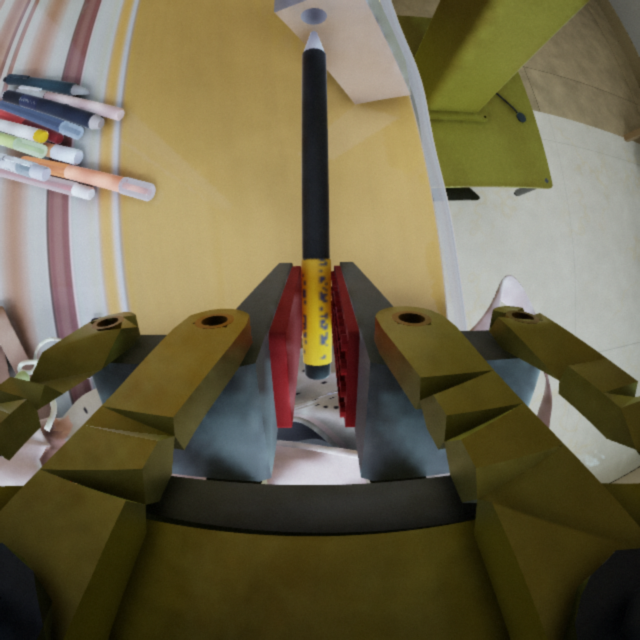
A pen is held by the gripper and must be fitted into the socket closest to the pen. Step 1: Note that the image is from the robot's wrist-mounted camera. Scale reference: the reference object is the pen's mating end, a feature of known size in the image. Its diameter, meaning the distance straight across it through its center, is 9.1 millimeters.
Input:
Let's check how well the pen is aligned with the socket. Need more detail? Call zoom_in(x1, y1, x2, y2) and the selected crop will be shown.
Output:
zoom_in(240, 0, 360, 120)
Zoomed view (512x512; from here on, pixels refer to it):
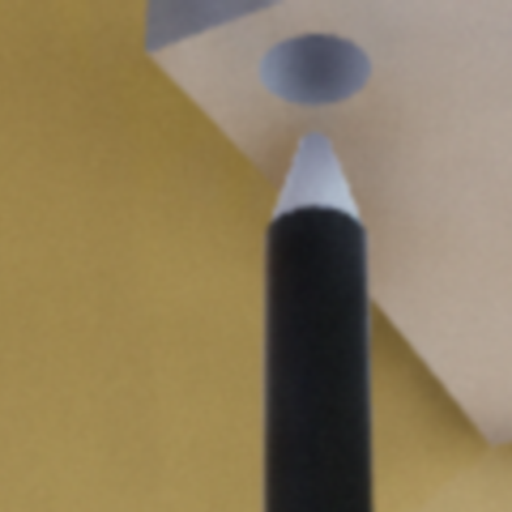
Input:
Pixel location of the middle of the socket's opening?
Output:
(314, 70)
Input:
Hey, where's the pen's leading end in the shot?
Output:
(314, 132)
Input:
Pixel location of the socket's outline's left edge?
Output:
(258, 72)
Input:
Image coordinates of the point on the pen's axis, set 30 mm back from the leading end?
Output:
(317, 375)
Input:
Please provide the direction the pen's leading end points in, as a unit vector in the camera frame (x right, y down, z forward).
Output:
[-0.01, -0.99, -0.15]
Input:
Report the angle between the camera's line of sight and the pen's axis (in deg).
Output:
48°
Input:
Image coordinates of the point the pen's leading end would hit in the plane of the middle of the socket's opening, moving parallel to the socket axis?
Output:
(314, 127)
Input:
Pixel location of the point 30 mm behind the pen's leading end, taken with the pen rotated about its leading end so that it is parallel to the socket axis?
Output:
(323, 368)
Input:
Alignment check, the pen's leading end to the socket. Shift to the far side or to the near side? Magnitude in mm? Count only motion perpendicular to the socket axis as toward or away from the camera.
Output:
Near side, 8.3 mm
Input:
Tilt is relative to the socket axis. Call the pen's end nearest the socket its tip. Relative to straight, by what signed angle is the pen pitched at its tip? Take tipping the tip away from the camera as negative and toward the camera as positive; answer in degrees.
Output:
+2°
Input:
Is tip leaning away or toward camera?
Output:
toward
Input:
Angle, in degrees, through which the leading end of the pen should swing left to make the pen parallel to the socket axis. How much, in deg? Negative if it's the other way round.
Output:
1
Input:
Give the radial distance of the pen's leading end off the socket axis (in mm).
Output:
8.3 mm
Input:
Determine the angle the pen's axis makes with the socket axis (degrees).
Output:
3°
